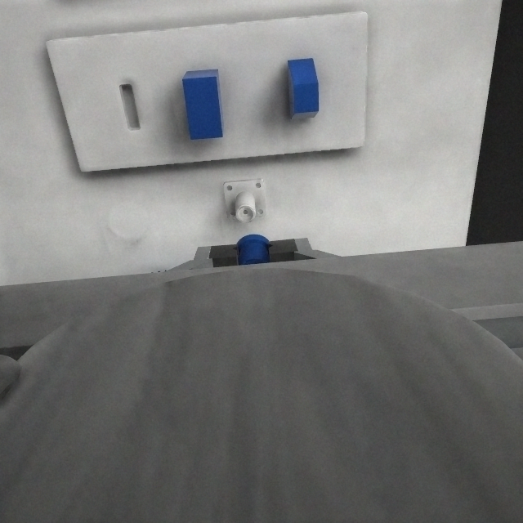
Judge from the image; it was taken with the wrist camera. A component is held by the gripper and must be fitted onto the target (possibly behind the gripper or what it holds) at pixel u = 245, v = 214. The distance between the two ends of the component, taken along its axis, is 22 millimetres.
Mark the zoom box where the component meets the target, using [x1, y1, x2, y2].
[190, 190, 290, 290]
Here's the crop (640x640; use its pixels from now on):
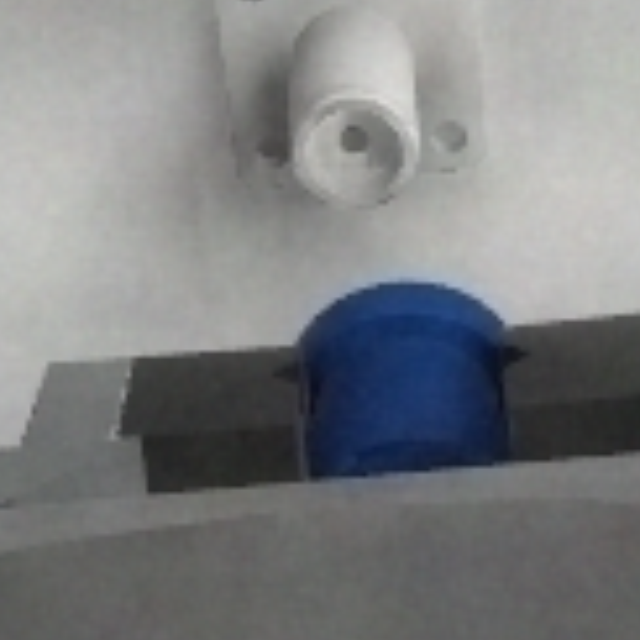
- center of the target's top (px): (354, 153)
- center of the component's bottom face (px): (404, 370)
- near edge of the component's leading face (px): (401, 275)
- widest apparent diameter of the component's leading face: 234 px
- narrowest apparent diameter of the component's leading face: 185 px
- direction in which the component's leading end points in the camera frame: [-0.05, -0.63, 0.78]
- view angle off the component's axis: 38°
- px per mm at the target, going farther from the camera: 14.3
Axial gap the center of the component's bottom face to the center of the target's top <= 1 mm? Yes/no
no
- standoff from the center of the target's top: 22 mm
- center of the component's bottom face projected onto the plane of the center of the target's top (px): (396, 210)
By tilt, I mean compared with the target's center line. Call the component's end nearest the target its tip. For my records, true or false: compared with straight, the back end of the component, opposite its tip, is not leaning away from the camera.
False
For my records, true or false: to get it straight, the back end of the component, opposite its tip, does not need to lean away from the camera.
True
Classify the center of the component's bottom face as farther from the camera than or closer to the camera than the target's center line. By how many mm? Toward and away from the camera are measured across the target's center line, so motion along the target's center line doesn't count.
farther, 4 mm
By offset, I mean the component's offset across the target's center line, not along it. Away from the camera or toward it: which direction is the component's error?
Away from the camera.
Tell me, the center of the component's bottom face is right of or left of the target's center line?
right
